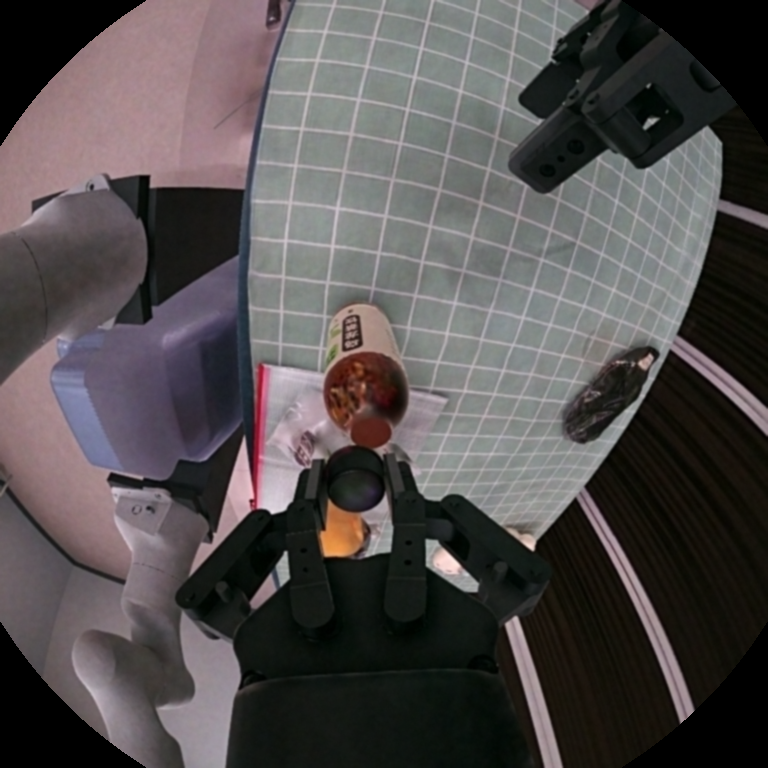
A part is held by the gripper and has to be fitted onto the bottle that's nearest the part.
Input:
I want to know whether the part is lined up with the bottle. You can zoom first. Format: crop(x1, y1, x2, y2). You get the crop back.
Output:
crop(260, 400, 390, 530)
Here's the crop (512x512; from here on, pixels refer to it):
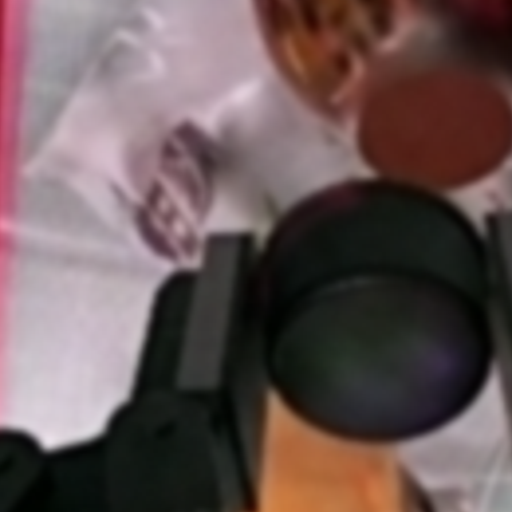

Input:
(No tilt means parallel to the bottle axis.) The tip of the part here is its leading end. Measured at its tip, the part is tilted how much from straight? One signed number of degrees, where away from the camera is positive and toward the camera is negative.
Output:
+14°

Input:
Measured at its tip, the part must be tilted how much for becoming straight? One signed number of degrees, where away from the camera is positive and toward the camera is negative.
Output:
-14°

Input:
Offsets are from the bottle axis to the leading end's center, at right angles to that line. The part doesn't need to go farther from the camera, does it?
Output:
No, it doesn't.

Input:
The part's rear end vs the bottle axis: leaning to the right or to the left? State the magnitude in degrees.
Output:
1° right

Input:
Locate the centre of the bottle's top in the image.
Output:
[437, 135]

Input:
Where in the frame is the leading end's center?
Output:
[373, 275]

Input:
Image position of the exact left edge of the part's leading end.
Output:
[258, 284]

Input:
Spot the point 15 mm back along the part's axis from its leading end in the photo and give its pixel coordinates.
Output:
[378, 338]

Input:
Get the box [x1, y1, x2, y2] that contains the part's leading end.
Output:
[257, 176, 488, 363]

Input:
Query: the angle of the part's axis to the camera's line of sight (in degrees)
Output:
35

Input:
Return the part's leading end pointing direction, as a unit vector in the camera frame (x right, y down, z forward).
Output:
[-0.12, -0.33, 0.93]

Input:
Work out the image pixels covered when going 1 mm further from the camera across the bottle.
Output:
4.6

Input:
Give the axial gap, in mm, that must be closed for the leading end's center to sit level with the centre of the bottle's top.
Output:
27.2 mm

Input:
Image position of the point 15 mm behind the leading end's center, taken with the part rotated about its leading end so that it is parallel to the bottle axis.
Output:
[378, 357]

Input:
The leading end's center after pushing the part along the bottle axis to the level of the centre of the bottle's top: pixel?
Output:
[366, 148]
